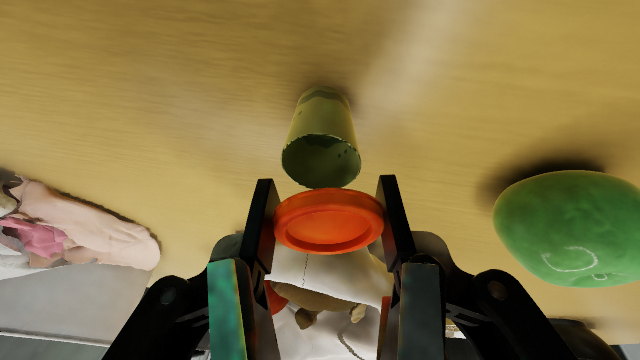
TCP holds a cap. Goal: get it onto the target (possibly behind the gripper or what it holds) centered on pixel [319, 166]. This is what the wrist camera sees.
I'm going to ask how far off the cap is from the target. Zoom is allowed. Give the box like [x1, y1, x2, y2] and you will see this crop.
[260, 100, 440, 280]
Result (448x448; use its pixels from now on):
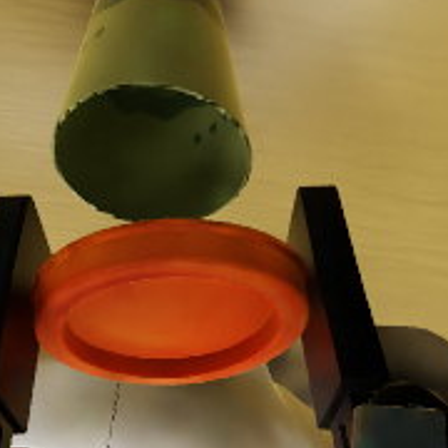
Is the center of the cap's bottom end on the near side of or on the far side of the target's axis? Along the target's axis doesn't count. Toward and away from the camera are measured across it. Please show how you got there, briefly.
Leading end at (169, 297), target at (149, 164)
Gap along the axis ≈ 30.8 mm
Pushed straight on, it lands at (183, 176)
Its miss has a component of 6.9 px to the far side
Scale that way ≈ 2.99 px/mm
Offset = 6.9 / 2.99 = 2.3 mm
So: far side
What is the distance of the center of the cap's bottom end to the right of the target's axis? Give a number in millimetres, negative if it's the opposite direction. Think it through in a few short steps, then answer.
Leading end at (169, 297), target at (149, 164)
Gap along the axis ≈ 30.8 mm
Pushed straight on, it lands at (183, 176)
Its miss has a component of 35.6 px right
Scale that way ≈ 4.49 px/mm
Offset = 35.6 / 4.49 = 7.9 mm
So: 7.9
